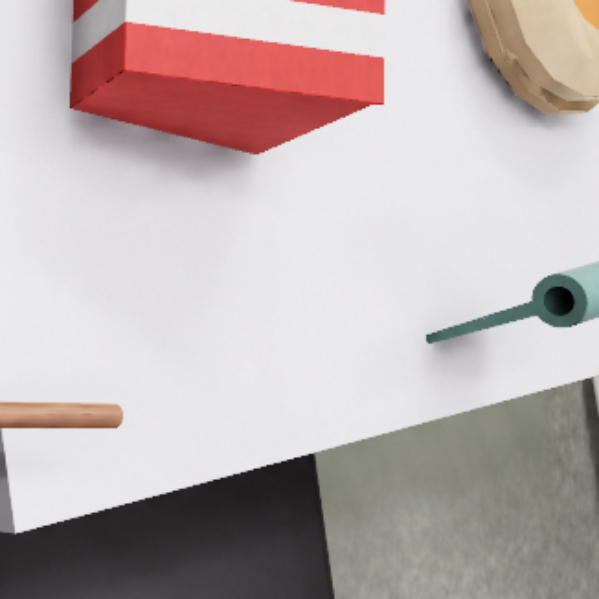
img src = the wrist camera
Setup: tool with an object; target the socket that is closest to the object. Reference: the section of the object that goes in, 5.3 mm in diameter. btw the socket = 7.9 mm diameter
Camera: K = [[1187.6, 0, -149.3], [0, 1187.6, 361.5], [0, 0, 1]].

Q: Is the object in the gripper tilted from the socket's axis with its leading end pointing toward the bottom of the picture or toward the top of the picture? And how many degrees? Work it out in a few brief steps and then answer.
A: Leading end at (118, 415)
20 mm back along its center line: (28, 415)
If it were straight, that would be at (44, 437)
The difference has a component of 26.9 px toward the top of the picture
At about 5.09 px/mm, that's 26.9 / 5.09 = 5.3 mm
Its rear end leans asin(5.3 / 20) = 15° that way, so its leading end points toward the bottom of the picture
Final answer: down, 15°

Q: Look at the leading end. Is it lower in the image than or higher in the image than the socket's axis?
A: higher

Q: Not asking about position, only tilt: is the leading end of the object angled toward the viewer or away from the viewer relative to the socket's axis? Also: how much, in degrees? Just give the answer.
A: toward, 12°

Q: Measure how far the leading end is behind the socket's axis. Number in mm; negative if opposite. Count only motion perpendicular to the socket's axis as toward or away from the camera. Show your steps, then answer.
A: Leading end at (118, 415), socket at (558, 301)
Gap along the axis ≈ 155.0 mm
Pushed straight in, it lands at (537, 291)
Its miss has a component of 16.1 px away from the viewer
Scale that way ≈ 3.74 px/mm
Offset = 16.1 / 3.74 = 4.3 mm
Final answer: 4.3

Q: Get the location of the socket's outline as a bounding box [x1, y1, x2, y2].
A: [543, 286, 574, 315]

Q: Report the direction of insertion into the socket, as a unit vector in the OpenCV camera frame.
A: [0.84, -0.19, 0.50]

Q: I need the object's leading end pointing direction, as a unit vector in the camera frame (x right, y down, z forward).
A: [0.96, 0.02, 0.27]
